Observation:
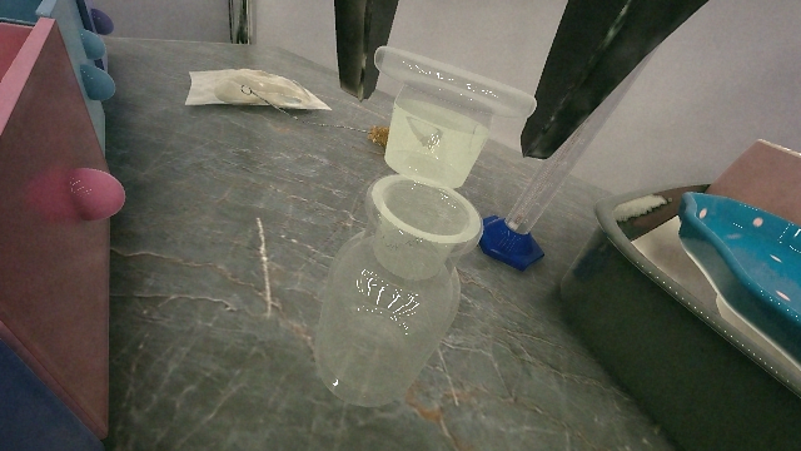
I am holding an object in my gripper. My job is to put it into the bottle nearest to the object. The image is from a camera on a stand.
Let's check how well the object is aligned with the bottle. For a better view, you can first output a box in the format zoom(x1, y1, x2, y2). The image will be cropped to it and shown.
zoom(290, 30, 530, 270)
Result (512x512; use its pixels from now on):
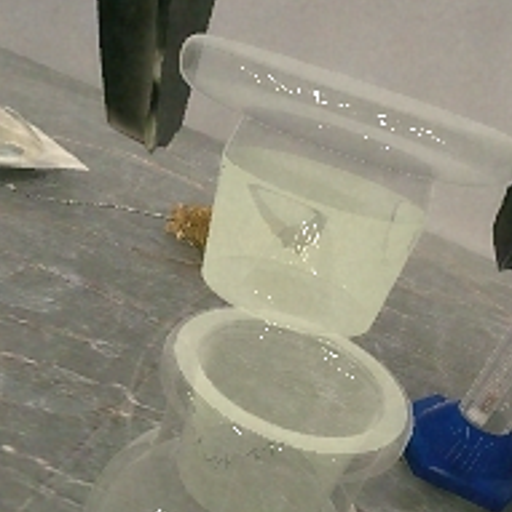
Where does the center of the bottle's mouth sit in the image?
x=293, y=371
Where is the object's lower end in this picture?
x=287, y=293
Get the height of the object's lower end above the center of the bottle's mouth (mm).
8.9 mm
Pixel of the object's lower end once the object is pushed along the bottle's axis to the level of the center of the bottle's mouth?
x=266, y=351
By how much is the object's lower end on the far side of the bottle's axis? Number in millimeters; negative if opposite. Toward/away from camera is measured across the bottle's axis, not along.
2.4
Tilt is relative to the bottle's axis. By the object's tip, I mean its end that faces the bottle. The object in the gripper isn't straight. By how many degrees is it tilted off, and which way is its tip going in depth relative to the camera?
4°, tip toward the camera
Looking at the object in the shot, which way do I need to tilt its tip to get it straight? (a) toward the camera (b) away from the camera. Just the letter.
b
